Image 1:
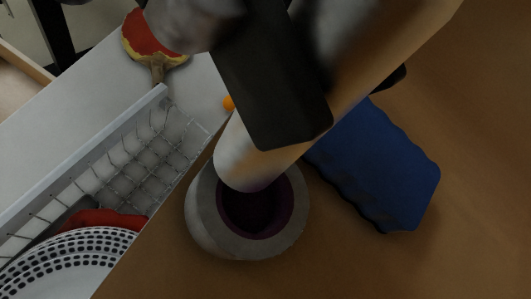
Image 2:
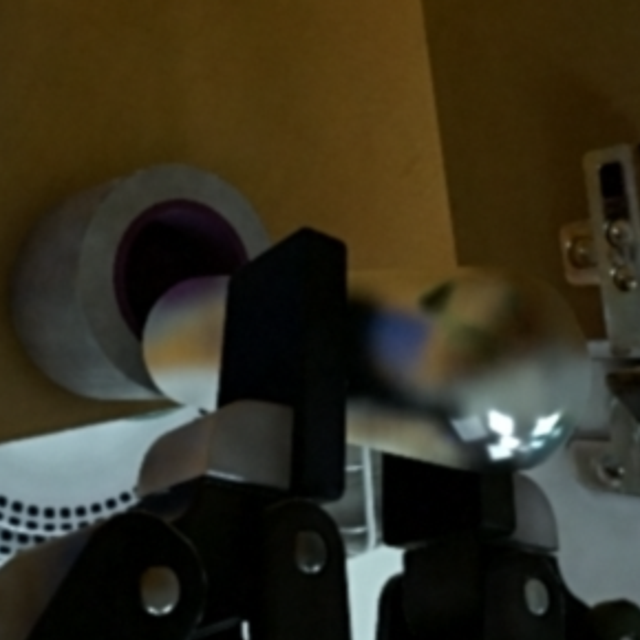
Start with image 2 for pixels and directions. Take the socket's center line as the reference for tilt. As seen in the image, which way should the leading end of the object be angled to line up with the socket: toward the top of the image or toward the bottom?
bottom
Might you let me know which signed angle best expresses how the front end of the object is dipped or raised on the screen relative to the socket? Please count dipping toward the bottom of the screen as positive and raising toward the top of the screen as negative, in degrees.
-4°
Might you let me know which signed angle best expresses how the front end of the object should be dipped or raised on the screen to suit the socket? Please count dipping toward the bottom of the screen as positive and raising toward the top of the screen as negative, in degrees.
+4°
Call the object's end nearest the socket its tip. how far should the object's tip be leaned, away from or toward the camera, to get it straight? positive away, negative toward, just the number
-8°
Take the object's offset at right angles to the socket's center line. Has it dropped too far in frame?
Yes
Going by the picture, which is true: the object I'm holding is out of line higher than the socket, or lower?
lower
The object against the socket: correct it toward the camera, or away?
away
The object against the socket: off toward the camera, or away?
toward the camera
